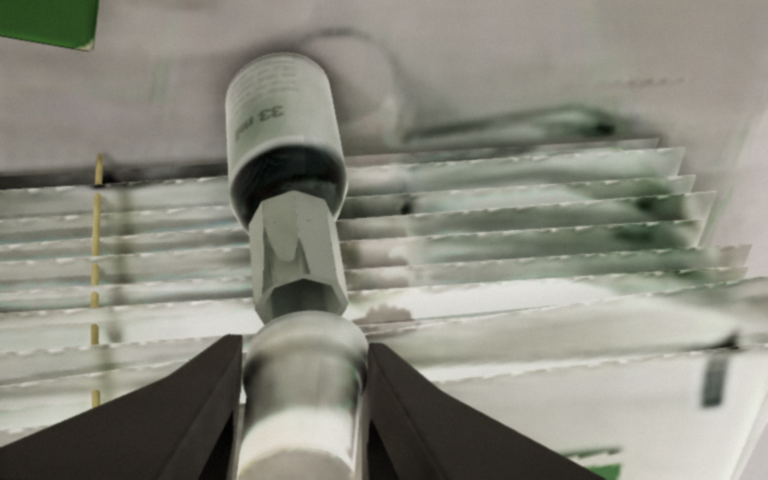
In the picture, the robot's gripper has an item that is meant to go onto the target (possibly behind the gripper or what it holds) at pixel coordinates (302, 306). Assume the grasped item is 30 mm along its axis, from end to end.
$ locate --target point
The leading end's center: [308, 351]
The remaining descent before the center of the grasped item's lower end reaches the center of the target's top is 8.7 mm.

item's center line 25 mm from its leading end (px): [297, 461]
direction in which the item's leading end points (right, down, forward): [0.00, -0.60, 0.80]
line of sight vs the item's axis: 43.8 deg
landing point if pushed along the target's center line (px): [303, 316]

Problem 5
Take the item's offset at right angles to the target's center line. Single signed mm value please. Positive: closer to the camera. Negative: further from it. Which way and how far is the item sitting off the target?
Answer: -2.6

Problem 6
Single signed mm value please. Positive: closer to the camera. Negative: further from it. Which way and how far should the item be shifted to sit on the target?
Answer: 2.6

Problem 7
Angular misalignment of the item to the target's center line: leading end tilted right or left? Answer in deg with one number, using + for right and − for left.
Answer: 9.0

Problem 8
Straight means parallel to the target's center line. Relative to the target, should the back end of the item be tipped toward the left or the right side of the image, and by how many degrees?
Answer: Toward the right side, 9.0 degrees

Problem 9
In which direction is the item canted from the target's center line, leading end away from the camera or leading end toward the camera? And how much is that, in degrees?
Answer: away, 6.4 deg

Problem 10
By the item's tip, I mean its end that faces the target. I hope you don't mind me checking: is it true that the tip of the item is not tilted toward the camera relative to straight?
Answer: Yes
